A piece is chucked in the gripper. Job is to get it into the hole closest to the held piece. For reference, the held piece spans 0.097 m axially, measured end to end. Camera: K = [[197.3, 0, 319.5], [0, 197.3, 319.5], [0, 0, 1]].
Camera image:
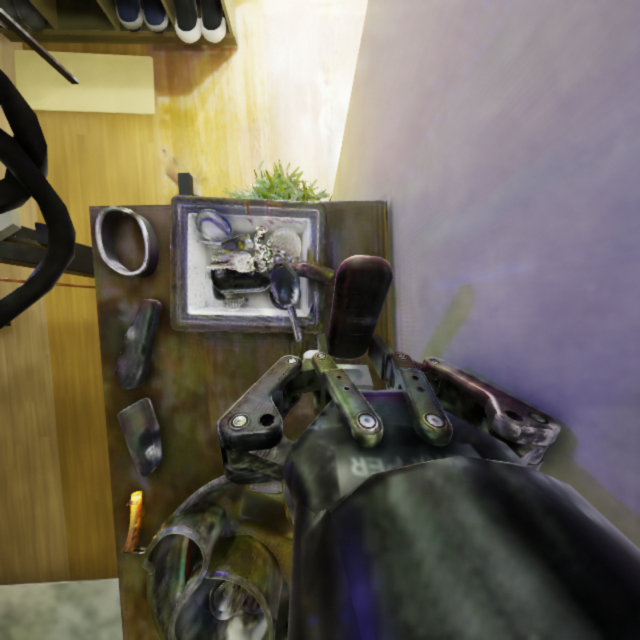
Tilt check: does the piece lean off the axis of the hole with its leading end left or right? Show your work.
Leading end at [345, 355]
50 mm back along its center line: [354, 315]
If it were straight, that would be at [353, 310]
The difference has a component of 2.7 px right
At about 1.31 px/mm, that's 2.7 / 1.31 = 2.1 mm
Its rear end leans asin(2.1 / 50) = 2° that way, so its leading end points left
=> Left
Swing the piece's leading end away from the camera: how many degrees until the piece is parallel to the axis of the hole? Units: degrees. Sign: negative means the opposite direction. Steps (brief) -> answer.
If it were straight, the piece would be seen about 46° from end-on
It's seen about 38° from end-on
Its rear end leans 46 - 38 = 8° toward the camera, so its leading end points away from the camera
=> -8
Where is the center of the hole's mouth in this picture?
[344, 374]
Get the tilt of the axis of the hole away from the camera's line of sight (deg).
41
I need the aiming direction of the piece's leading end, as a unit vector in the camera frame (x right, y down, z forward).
[-0.06, 0.73, 0.68]
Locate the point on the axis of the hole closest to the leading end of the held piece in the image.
[348, 354]
